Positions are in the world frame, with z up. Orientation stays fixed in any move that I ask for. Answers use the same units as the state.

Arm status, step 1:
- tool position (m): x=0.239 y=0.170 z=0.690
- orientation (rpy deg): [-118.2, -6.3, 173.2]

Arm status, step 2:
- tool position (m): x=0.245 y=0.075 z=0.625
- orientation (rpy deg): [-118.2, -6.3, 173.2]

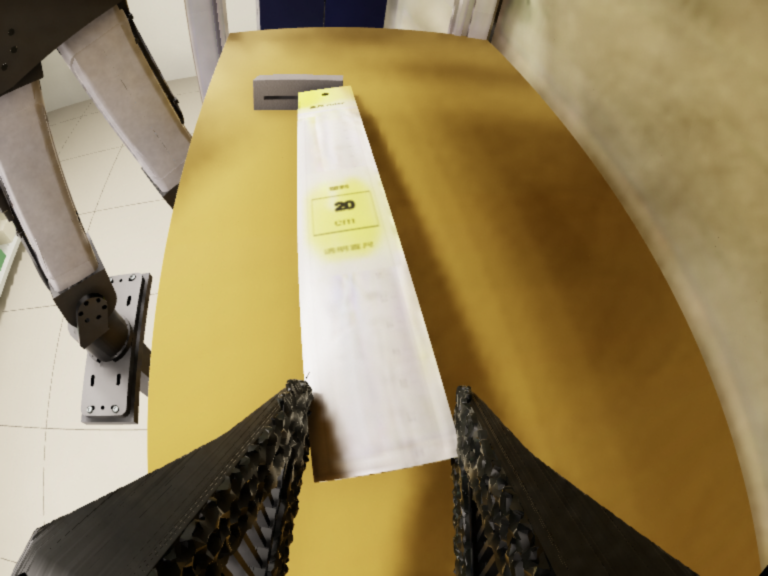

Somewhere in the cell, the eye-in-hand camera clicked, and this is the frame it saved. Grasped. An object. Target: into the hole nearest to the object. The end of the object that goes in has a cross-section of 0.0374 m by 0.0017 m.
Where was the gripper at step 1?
x=0.239 y=0.170 z=0.690
